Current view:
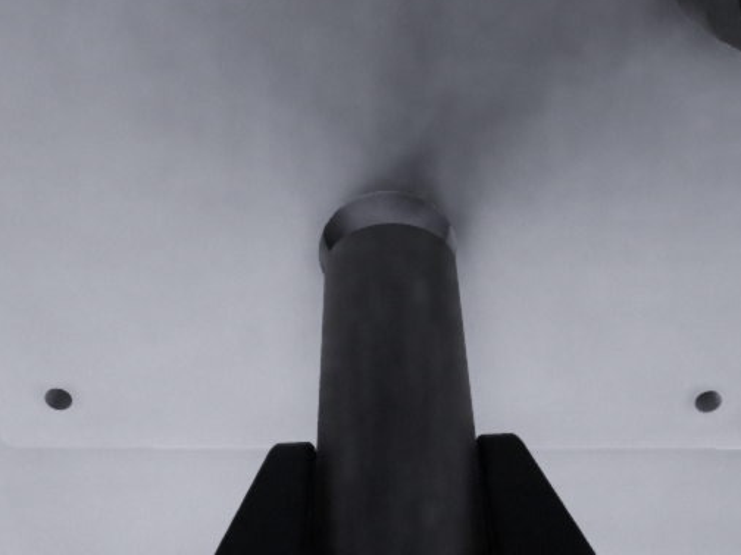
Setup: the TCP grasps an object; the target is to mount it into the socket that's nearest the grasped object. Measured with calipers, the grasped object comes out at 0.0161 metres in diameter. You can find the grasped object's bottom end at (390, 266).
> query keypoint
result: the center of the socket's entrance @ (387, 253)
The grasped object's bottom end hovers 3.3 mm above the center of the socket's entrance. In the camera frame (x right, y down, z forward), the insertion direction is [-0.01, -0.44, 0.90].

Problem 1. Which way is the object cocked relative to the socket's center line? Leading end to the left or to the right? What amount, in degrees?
Right, 1 degree
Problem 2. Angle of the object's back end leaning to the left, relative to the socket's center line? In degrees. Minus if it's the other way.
+1
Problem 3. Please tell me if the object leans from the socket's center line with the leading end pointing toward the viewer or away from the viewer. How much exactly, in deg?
Toward, 17 degrees
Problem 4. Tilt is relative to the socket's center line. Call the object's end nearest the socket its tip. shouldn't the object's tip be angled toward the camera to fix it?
no
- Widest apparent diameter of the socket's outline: 136 px
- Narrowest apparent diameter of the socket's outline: 117 px
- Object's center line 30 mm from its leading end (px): (398, 497)
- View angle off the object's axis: 48 degrees
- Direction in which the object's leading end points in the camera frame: [0.00, -0.68, 0.73]
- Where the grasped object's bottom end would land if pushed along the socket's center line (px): (389, 253)
